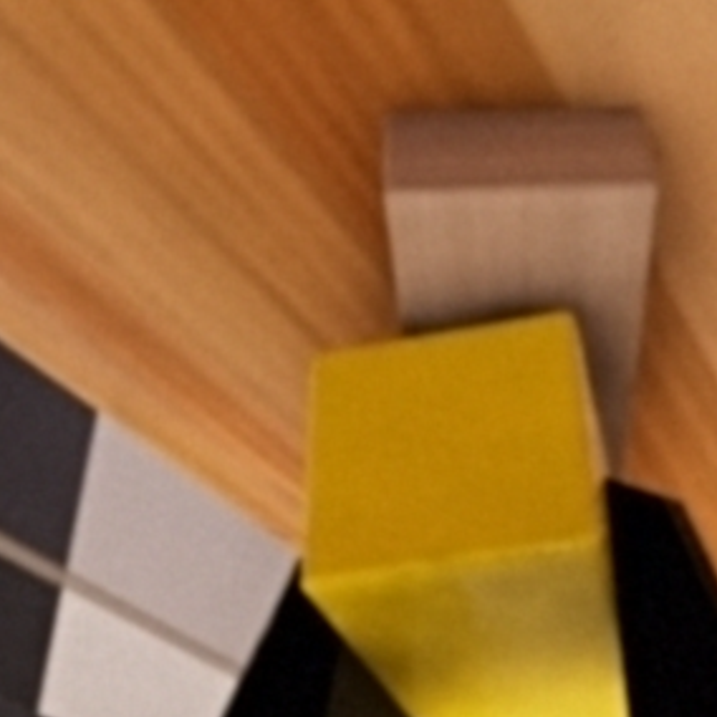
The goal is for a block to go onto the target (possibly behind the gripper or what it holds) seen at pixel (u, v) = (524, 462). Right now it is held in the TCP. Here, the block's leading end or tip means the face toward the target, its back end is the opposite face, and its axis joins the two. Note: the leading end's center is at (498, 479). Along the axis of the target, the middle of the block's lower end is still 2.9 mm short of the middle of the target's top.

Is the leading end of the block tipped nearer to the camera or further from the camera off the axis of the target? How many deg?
nearer, 3.9 deg

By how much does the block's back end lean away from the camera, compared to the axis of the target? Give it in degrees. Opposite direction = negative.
3.9

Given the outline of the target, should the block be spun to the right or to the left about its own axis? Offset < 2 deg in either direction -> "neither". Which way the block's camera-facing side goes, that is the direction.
right

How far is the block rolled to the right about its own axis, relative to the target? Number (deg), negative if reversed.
-11.2

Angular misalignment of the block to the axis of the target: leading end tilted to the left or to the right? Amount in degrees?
right, 1.2 deg

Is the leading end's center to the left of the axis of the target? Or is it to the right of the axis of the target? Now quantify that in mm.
left, 3.8 mm

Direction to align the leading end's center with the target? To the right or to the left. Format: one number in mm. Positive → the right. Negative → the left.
3.8

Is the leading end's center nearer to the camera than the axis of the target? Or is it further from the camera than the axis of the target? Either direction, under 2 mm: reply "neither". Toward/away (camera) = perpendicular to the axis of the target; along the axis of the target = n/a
neither

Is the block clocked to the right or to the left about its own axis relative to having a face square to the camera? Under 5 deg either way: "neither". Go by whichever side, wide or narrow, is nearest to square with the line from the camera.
left

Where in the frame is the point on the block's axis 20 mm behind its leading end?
(507, 610)

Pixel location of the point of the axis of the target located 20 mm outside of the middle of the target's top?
(537, 584)

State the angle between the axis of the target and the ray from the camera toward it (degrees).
51.2 deg

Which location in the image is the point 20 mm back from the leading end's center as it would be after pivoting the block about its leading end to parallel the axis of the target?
(509, 605)

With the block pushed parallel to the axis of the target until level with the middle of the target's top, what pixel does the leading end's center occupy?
(497, 462)
